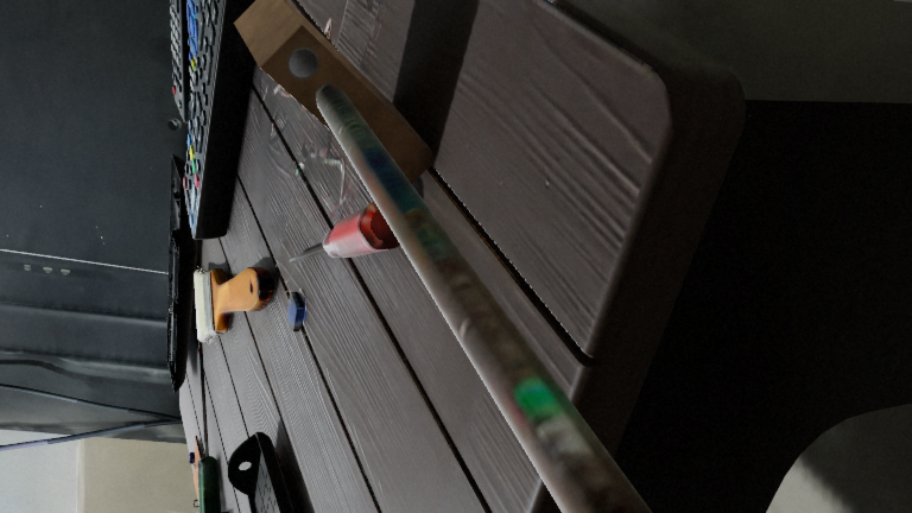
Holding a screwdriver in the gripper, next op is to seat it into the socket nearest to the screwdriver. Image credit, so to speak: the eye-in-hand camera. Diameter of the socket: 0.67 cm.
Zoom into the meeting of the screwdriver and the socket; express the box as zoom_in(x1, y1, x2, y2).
zoom_in(190, 0, 400, 210)
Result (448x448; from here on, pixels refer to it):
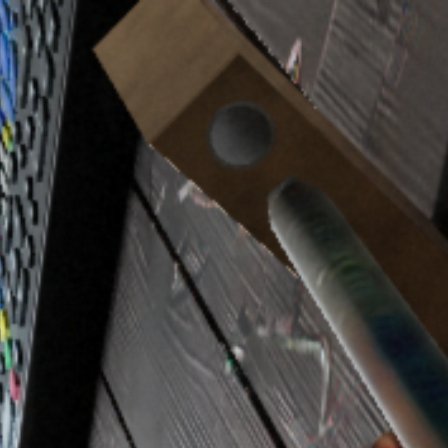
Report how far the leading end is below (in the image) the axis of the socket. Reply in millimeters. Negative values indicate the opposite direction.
-8.4
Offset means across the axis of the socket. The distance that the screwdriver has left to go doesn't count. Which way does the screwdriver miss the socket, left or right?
left
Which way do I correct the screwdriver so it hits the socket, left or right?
right
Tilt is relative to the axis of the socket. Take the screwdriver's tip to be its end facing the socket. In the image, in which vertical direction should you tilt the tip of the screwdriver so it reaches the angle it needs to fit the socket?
Up
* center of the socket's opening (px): (241, 135)
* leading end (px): (282, 186)
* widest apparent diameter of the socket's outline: 62 px
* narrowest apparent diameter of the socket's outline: 58 px
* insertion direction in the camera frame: [-0.37, -0.51, 0.77]
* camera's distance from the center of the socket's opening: 21.3 cm
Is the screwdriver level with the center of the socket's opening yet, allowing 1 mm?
no
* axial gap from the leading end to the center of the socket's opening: 35.0 mm
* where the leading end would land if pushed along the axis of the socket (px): (197, 65)
